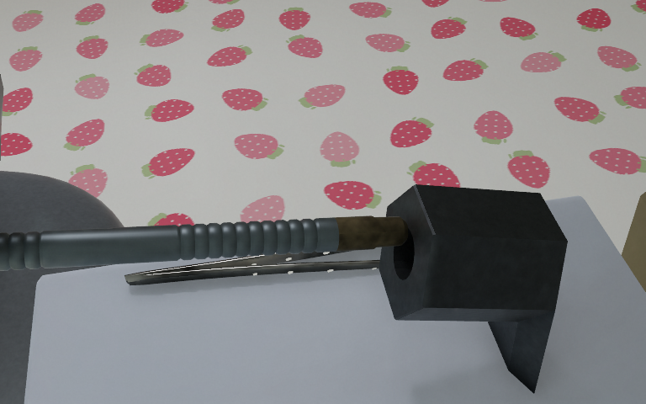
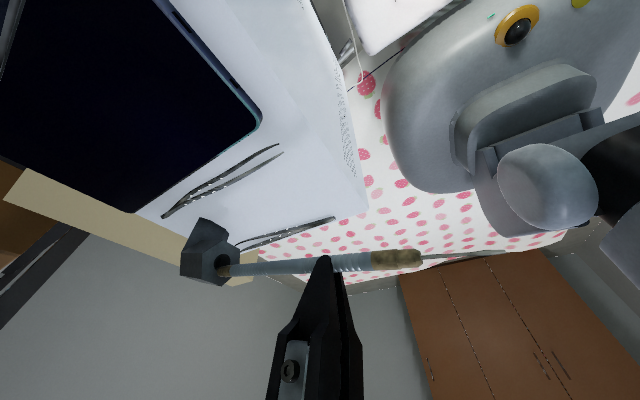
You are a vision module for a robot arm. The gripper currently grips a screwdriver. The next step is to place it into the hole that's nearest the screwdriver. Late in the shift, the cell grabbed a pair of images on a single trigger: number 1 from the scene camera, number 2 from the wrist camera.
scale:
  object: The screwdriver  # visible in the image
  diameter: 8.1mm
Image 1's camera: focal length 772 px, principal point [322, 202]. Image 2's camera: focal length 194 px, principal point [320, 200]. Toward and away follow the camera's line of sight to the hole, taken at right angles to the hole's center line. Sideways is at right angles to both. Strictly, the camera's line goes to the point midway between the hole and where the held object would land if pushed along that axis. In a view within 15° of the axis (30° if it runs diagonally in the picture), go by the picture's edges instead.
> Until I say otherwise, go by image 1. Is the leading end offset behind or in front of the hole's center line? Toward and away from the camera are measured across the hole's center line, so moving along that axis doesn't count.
In front
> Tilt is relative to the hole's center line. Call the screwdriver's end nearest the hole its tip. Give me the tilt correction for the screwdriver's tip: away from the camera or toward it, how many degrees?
Away from the camera, 2°
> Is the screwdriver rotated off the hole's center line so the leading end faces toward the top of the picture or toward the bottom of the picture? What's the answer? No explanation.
Up
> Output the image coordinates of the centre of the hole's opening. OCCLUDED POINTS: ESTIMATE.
[403, 253]
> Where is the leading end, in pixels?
[404, 230]
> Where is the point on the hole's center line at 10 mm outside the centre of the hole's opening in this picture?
[366, 251]
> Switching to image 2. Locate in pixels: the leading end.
[220, 271]
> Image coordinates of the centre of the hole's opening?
[222, 262]
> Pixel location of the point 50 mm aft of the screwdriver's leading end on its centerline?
[264, 268]
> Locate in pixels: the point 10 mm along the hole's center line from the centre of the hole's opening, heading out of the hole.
[229, 263]
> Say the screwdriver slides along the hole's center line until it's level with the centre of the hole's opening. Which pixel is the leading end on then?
[219, 271]
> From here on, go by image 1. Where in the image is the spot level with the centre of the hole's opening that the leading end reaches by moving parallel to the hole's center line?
[409, 231]
